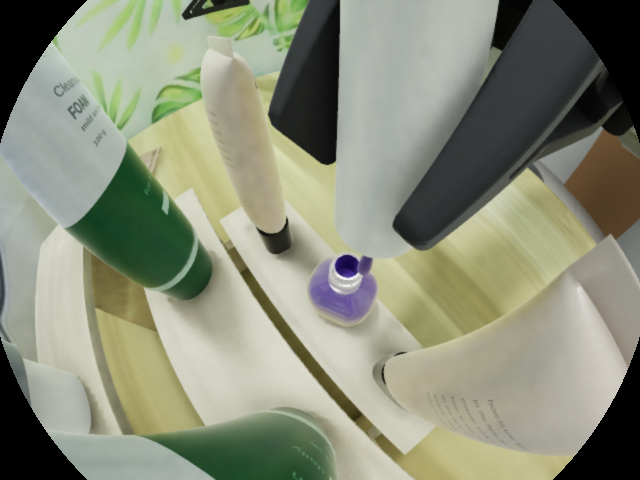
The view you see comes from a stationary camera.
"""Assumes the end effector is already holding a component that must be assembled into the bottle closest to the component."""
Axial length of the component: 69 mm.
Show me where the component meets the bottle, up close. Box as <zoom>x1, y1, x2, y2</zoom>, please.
<zoom>280, 190, 420, 330</zoom>
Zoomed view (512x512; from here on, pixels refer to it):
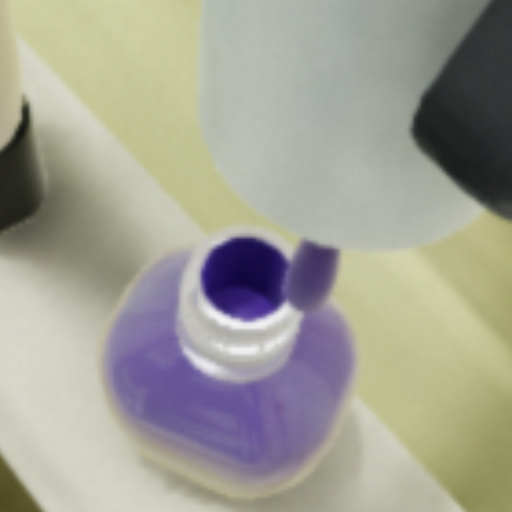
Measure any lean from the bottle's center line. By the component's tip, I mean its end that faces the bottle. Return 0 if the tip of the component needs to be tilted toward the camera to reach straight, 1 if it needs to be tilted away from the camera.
0
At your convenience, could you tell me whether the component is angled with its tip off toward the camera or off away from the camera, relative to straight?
Away
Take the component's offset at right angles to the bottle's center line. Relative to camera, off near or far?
Near
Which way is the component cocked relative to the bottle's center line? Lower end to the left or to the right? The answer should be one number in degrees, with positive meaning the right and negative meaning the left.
+1
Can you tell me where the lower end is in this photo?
[305, 296]
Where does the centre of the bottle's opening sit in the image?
[246, 277]
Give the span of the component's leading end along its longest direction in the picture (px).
49 px
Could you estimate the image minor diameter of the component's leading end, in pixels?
44 px
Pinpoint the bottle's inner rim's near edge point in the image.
[234, 318]
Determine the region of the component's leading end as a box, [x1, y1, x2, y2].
[281, 274, 329, 319]
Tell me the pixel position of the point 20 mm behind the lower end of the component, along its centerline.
[340, 176]
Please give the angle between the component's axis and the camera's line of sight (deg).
22 degrees
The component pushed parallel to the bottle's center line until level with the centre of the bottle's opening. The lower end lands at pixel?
[285, 349]
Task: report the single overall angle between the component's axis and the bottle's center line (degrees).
3 degrees
